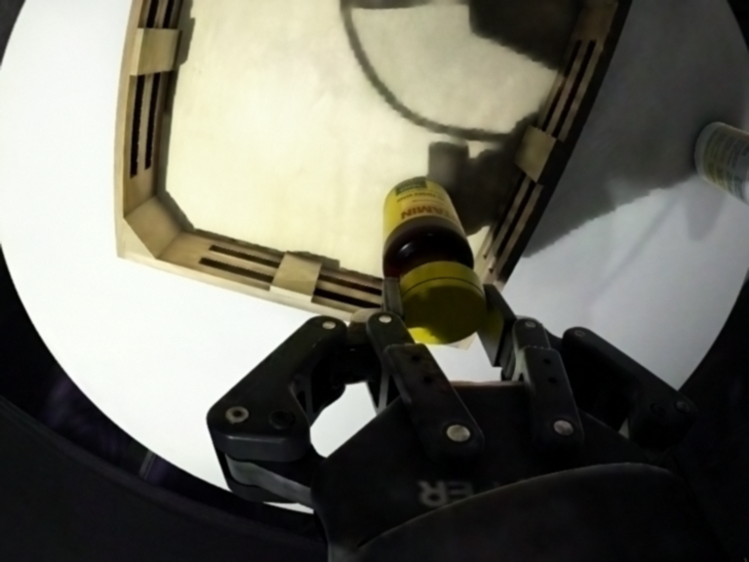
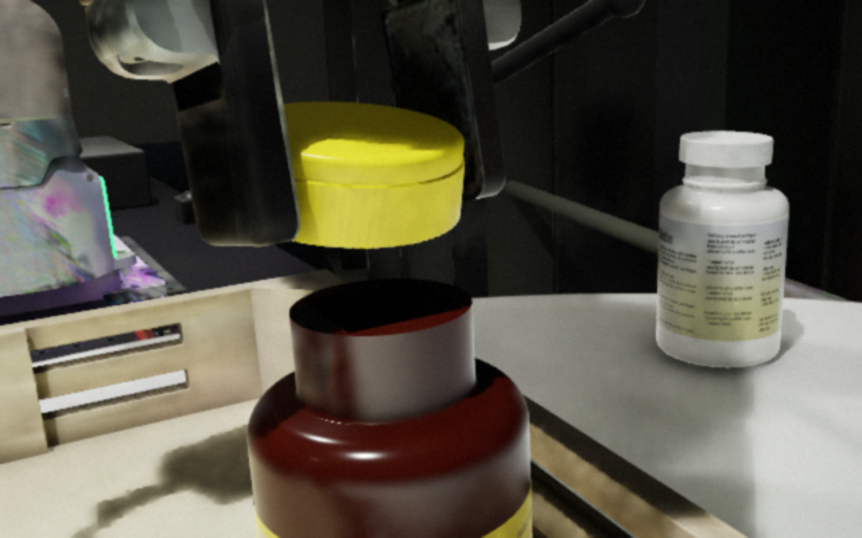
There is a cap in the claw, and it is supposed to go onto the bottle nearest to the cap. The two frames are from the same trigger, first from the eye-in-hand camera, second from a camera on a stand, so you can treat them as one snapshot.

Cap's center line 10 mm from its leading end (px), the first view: (441, 310)
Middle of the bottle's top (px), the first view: (432, 289)
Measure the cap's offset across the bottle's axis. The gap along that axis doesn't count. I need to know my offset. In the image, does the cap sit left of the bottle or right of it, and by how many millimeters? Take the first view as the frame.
Right of it, 3 mm
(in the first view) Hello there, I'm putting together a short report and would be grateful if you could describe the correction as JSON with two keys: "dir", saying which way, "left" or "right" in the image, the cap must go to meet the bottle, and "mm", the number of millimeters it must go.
{"dir": "left", "mm": 3}
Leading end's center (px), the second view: (347, 206)
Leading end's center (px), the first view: (439, 294)
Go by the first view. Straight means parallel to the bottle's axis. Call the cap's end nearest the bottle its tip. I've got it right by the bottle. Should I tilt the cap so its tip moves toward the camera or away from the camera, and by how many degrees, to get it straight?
Tip away from the camera, 10°
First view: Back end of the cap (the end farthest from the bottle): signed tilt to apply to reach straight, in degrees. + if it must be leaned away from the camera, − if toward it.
-10°
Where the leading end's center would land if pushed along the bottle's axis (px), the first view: (435, 275)
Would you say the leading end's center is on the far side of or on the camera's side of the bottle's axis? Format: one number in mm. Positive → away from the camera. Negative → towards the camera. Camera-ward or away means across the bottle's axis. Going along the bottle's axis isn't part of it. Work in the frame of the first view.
-8
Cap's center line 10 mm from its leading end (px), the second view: (349, 151)
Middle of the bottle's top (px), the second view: (381, 304)
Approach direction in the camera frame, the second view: [0.05, 0.96, 0.27]
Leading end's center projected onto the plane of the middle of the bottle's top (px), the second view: (354, 294)
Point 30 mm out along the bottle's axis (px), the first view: (439, 327)
